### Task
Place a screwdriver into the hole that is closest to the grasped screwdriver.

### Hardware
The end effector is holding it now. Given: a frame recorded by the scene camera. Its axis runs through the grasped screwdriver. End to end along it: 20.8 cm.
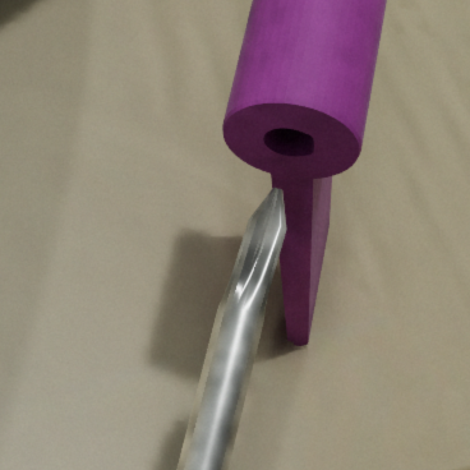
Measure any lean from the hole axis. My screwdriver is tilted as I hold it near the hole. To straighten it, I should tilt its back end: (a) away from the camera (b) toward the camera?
b
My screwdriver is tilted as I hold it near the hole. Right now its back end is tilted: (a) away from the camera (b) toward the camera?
a
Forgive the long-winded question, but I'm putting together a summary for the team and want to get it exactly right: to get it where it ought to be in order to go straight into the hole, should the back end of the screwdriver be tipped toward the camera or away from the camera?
Toward
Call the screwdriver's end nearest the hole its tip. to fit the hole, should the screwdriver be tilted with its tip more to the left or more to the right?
left
